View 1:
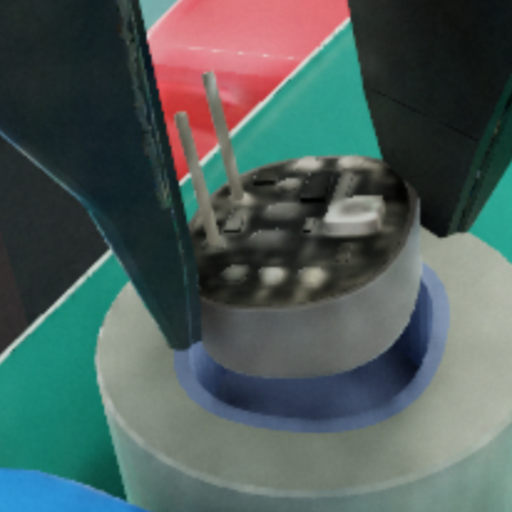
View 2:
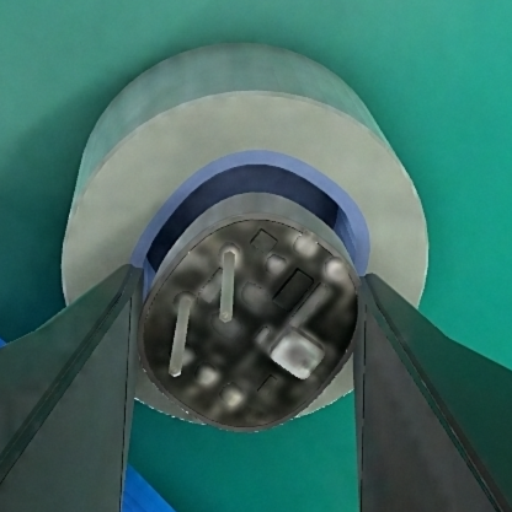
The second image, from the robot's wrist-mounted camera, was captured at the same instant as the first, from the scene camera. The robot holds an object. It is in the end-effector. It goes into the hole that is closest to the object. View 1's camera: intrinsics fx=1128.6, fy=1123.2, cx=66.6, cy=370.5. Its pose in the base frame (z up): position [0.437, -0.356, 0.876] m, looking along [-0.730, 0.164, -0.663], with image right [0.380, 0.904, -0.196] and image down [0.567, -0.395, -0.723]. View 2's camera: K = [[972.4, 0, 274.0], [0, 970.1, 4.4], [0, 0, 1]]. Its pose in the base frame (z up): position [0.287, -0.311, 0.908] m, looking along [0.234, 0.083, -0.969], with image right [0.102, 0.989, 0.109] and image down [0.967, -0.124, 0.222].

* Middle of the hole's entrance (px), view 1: (309, 326)
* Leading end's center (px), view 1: (309, 302)
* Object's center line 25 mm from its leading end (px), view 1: (266, 104)
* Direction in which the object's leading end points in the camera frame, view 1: [0.30, 0.74, 0.61]
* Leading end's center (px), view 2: (251, 287)
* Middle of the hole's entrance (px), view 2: (249, 267)
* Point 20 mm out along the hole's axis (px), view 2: (263, 352)
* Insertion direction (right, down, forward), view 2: [-0.11, -0.22, 0.97]
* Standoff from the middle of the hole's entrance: 4.1 mm
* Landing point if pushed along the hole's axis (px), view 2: (248, 272)
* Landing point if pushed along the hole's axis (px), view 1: (311, 330)

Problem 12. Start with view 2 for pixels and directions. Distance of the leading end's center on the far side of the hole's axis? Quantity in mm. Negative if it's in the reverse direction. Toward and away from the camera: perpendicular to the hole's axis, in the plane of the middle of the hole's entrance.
0.6

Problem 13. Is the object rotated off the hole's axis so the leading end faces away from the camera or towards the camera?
Away

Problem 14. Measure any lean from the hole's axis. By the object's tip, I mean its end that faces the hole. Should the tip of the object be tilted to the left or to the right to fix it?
The tip should be tilted to the left.

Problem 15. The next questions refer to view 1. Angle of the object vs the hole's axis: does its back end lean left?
Yes

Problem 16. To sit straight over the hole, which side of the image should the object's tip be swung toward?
Left
